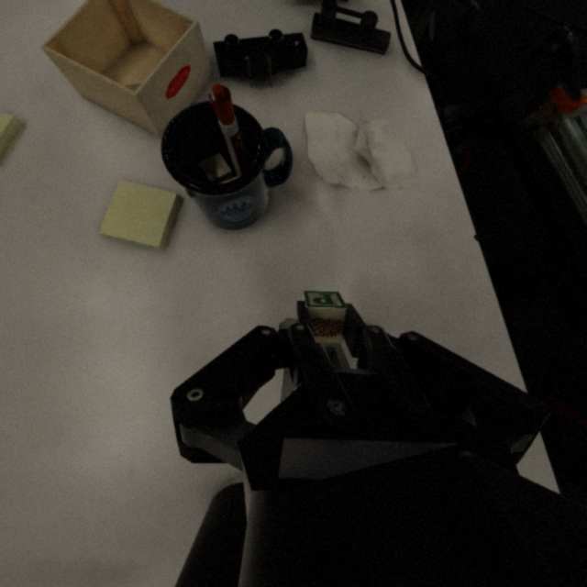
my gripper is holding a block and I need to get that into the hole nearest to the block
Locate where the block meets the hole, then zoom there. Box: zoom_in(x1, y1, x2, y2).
zoom_in(240, 290, 360, 410)
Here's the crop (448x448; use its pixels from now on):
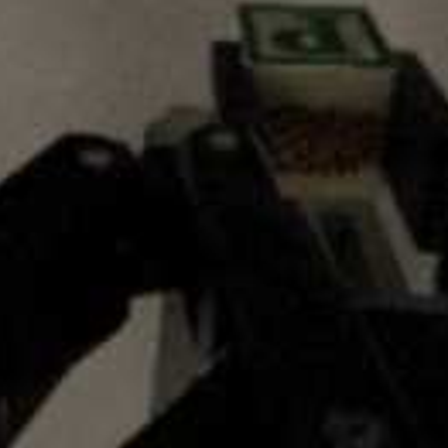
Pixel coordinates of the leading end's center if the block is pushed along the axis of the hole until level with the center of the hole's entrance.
[286, 245]
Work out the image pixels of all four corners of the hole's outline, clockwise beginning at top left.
[209, 203], [350, 212], [380, 299], [214, 288]
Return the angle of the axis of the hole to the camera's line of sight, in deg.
58°
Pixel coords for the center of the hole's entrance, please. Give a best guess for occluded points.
[288, 247]
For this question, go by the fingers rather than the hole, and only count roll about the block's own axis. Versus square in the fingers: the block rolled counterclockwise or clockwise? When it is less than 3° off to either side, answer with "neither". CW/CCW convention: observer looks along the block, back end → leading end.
neither
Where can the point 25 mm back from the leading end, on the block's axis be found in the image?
[309, 53]
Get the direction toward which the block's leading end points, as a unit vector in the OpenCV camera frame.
[-0.05, 0.92, 0.39]
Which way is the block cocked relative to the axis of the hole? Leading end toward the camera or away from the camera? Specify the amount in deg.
Away, 6°
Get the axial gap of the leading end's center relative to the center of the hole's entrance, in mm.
20.9 mm
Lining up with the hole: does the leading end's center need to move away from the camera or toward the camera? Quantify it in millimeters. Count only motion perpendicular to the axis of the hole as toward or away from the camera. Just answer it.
Toward, 0.8 mm
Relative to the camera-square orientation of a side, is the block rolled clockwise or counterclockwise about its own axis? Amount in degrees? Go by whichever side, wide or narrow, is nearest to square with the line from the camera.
Counterclockwise, 11°
